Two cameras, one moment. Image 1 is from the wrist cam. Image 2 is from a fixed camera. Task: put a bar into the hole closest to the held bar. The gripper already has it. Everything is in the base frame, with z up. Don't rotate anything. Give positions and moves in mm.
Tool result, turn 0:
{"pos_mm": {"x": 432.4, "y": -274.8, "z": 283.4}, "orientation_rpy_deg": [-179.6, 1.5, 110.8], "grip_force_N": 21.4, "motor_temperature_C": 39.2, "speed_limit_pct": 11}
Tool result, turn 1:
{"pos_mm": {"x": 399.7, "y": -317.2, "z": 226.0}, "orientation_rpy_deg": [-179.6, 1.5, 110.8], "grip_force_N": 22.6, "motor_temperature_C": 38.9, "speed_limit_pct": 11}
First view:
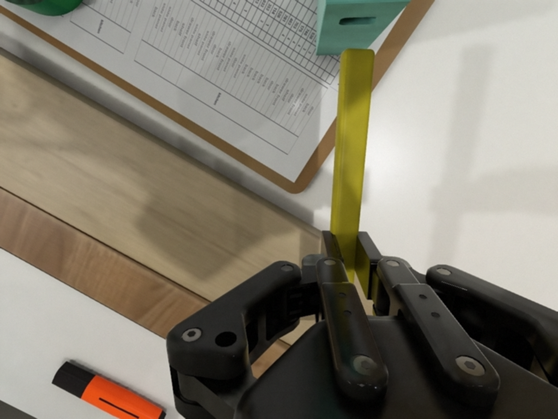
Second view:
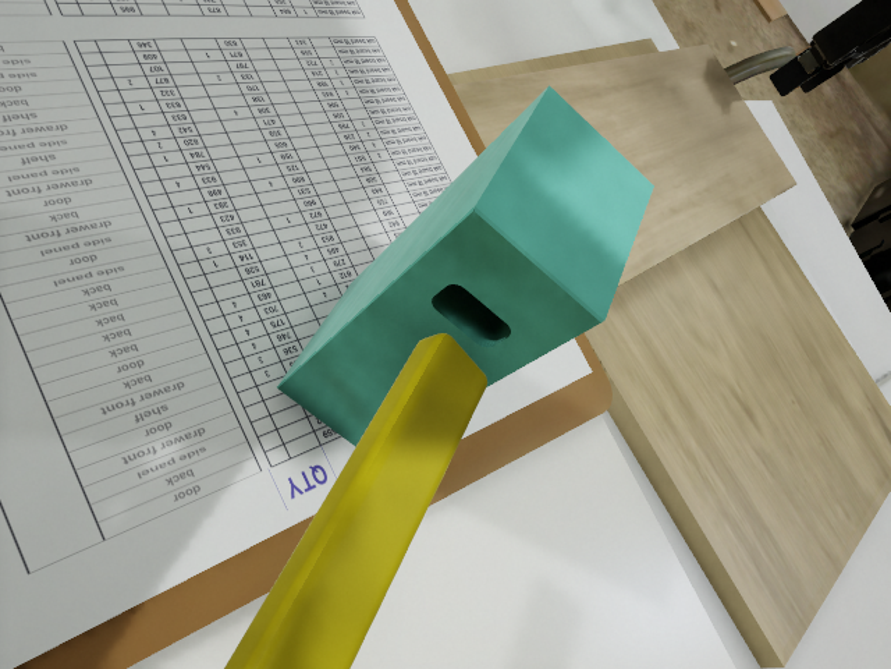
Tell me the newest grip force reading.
22.6 N
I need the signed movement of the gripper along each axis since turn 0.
{"x": -32.7, "y": -42.4, "z": -57.4}
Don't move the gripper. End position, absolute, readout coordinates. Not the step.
{"x": 399.7, "y": -317.2, "z": 226.0}
